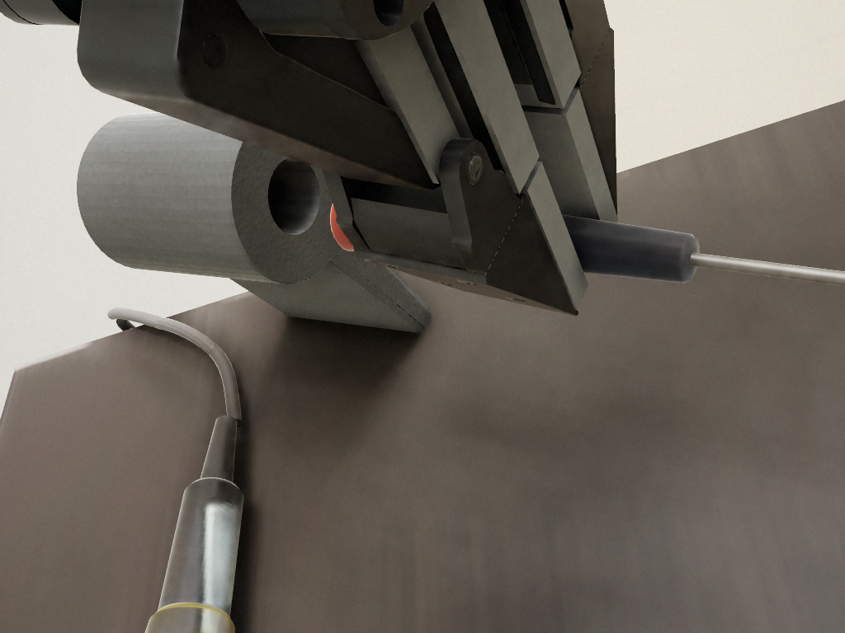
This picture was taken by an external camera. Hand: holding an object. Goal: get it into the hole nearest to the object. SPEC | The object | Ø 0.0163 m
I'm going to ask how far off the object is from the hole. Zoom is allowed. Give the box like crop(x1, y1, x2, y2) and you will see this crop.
crop(220, 140, 400, 320)
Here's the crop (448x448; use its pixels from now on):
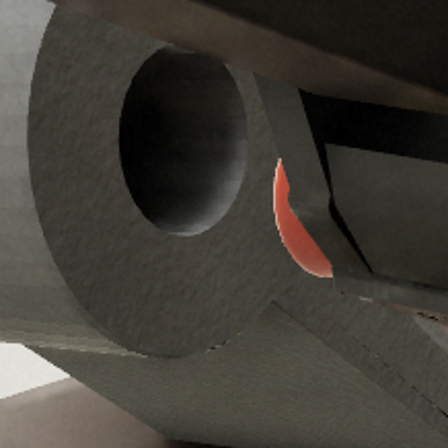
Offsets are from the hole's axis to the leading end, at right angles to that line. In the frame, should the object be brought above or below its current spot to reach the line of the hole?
Above
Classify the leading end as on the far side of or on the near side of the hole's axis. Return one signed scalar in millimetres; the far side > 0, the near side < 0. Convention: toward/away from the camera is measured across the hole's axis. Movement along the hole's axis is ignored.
-0.5
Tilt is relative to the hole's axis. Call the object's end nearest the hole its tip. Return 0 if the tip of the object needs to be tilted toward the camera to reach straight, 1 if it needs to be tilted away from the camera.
0
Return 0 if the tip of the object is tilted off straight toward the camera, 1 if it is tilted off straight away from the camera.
1
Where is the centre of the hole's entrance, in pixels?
[185, 140]
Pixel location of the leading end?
[328, 188]
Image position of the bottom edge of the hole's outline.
[184, 236]
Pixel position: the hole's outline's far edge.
[248, 142]
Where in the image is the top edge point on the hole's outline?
[187, 42]
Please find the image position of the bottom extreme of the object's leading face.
[322, 276]
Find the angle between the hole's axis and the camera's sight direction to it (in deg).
48
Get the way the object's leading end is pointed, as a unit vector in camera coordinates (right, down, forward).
[-0.80, -0.16, 0.57]
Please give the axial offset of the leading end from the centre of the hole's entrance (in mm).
18.2
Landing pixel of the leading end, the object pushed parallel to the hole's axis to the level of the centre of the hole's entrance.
[181, 182]
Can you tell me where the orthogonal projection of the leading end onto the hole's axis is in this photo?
[333, 143]
